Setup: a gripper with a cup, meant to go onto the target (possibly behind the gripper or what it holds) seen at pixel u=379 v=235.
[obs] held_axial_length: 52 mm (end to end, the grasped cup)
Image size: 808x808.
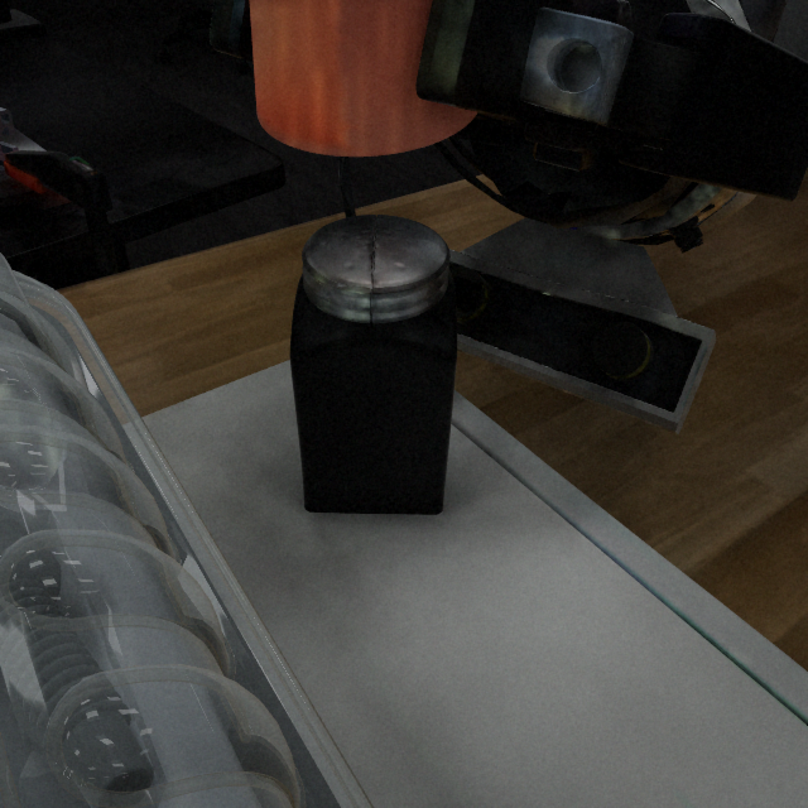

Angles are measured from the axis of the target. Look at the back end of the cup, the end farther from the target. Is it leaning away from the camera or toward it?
Toward it

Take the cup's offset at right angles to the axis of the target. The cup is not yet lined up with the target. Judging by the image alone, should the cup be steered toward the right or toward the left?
Toward the right

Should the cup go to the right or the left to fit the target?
It should go to the right.

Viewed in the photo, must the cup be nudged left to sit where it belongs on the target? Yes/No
No

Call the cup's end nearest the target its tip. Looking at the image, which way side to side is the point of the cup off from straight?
Right

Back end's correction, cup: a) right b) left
a

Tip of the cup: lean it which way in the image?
Left

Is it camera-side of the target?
Yes.
